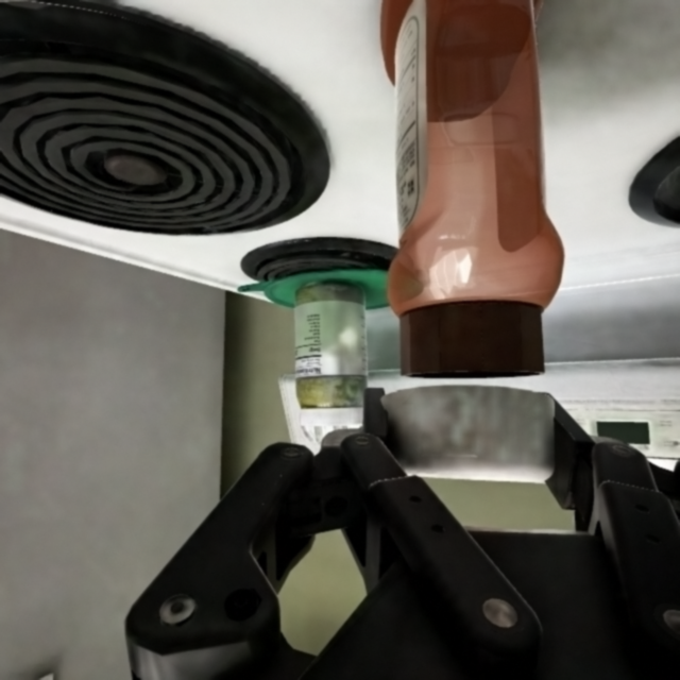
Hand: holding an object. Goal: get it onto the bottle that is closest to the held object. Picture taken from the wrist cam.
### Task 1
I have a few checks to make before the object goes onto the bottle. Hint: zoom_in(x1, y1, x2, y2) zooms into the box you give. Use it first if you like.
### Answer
zoom_in(340, 250, 610, 520)
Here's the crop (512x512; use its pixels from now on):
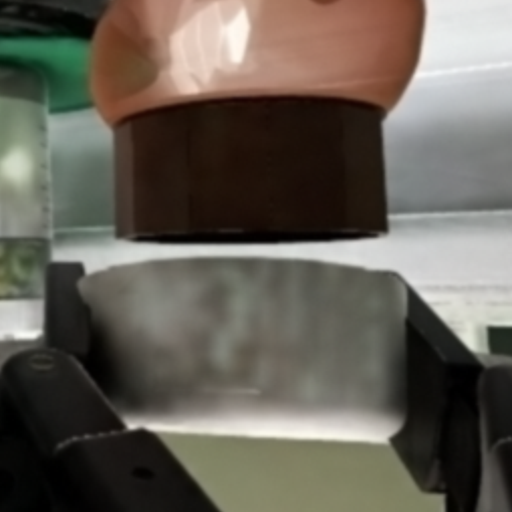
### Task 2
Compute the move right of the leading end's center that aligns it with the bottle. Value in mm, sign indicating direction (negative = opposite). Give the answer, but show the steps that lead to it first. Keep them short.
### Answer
Leading end at [233, 288], bottle at [248, 238]
Gap along the axis ≈ 8.9 mm
Pushed straight on, it lands at [232, 236]
Its miss has a component of 16.3 px left
Scale that way ≈ 5.81 px/mm
Offset = 16.3 / 5.81 = 2.8 mm
Final answer: 2.8
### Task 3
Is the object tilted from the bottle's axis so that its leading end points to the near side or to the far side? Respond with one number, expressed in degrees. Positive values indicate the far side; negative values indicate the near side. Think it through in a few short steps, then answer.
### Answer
If it were straight, the object would be seen about 90° from end-on
It's seen about 80° from end-on
Its tail end leans 90 - 80 = 10° to the near side, so its leading end points to the far side
Final answer: 10
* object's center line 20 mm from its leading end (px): [236, 407]
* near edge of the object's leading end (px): [231, 255]
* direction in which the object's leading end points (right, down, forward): [0.05, -0.95, 0.30]
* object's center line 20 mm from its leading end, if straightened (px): [237, 406]
